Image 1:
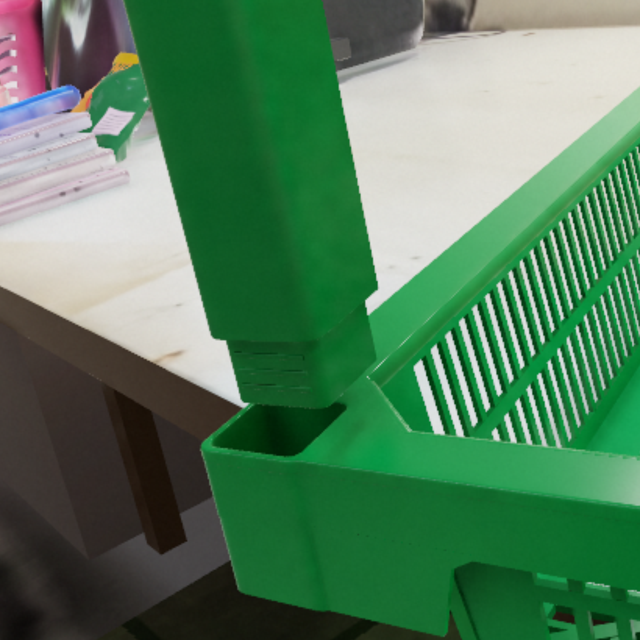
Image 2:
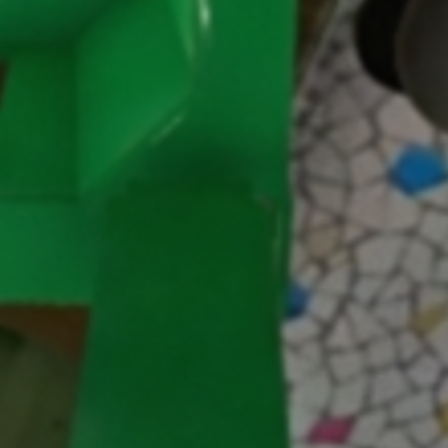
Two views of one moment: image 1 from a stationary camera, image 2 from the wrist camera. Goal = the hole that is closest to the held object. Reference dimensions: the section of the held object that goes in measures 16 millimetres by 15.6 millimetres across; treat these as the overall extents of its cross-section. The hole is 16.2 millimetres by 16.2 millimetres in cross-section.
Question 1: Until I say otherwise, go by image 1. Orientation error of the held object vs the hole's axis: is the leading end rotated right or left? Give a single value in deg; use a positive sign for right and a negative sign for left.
1
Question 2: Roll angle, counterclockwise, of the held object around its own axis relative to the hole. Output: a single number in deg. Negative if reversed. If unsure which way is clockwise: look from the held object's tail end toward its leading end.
1
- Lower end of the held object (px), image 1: [307, 382]
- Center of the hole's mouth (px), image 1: [279, 425]
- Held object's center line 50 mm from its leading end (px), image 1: [230, 45]
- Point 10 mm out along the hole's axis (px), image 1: [265, 366]
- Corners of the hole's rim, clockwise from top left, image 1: [206, 446], [265, 396], [351, 405], [295, 458]
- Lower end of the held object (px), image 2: [191, 238]
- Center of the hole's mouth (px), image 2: [216, 256]
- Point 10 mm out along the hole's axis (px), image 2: [216, 285]
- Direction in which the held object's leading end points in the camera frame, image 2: [-0.01, -0.44, 0.90]
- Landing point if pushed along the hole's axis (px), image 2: [192, 222]
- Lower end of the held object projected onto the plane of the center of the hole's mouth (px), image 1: [315, 418]
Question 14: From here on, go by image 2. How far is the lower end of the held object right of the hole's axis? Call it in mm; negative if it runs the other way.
-3.2
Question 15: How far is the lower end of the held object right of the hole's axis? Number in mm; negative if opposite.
-3.2
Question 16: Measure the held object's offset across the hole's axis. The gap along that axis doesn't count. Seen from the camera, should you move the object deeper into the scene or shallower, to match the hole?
Deeper
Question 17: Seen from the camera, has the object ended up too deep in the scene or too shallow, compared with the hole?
Too shallow
